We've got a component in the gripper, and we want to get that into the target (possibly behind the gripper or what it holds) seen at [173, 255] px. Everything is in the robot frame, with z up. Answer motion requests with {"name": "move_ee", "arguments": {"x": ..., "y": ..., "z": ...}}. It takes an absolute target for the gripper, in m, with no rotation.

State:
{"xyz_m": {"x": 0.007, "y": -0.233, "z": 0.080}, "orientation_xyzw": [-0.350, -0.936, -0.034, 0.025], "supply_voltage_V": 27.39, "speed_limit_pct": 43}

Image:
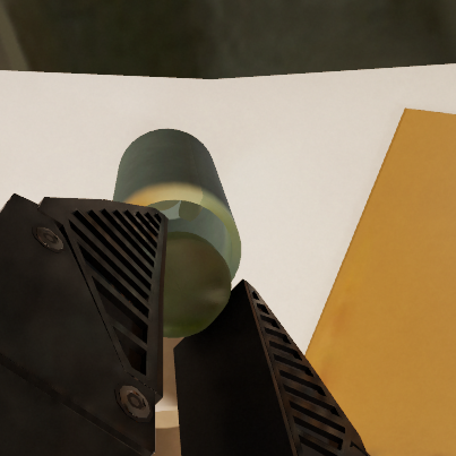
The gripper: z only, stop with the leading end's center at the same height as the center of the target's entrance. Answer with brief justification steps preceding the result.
Now at {"x": 0.007, "y": -0.233, "z": 0.080}
Move by {"x": 0.000, "y": 0.000, "z": -0.013}
x: 0.007 + 0.000 = 0.007
y: -0.233 + 0.000 = -0.233
z: 0.080 - 0.013 = 0.067
Answer: {"name": "move_ee", "arguments": {"x": 0.007, "y": -0.233, "z": 0.067}}
